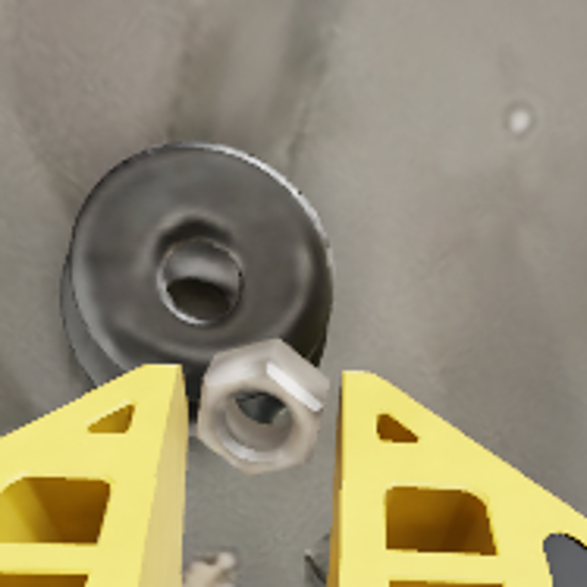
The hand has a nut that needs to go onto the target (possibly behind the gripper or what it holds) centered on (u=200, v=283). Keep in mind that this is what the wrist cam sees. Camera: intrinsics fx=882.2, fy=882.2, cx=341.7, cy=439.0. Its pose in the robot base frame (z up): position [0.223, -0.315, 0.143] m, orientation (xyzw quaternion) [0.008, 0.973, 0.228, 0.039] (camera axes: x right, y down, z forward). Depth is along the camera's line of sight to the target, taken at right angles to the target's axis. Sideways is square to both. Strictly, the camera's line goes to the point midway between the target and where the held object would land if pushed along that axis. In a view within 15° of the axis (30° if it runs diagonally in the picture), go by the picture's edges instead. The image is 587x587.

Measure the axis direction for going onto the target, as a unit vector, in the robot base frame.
[0.00, 0.00, -1.00]
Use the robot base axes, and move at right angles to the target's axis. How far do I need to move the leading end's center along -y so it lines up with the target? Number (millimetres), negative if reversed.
6
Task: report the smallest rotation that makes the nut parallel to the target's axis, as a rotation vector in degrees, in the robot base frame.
[6, -2, 0]
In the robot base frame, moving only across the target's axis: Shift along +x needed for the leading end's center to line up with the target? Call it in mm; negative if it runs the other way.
15
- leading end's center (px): (267, 395)
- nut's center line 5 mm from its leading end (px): (260, 414)
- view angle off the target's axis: 21°
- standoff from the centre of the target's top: 31 mm
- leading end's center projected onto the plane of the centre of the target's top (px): (295, 319)
